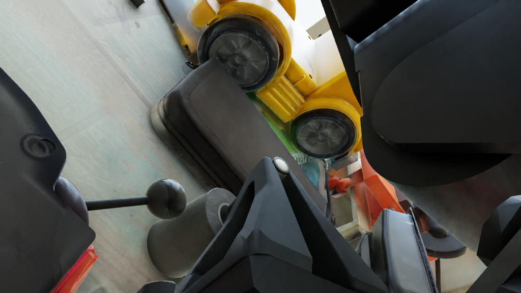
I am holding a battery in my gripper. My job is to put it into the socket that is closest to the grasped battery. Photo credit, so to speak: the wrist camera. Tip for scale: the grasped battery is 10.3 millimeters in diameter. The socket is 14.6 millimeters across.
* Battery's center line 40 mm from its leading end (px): [277, 169]
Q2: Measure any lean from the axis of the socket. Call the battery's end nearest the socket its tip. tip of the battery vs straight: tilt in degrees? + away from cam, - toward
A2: +9°
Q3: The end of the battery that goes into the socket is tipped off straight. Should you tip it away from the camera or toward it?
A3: toward
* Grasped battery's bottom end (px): [233, 214]
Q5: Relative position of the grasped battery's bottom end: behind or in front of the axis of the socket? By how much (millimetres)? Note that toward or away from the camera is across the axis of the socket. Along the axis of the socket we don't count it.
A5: Behind, 4 mm
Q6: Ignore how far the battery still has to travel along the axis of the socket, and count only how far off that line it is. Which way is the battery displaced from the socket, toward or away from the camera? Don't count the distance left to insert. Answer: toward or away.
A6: away
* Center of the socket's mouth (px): [229, 217]
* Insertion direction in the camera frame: [-0.78, 0.47, 0.42]
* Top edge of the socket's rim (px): [223, 205]
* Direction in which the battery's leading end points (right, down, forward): [-0.57, 0.64, 0.51]
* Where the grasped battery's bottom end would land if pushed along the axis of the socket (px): [232, 214]
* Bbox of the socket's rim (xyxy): [220, 205, 238, 230]
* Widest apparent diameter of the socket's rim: 27 px
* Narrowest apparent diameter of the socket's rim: 16 px
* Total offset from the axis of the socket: 4 mm
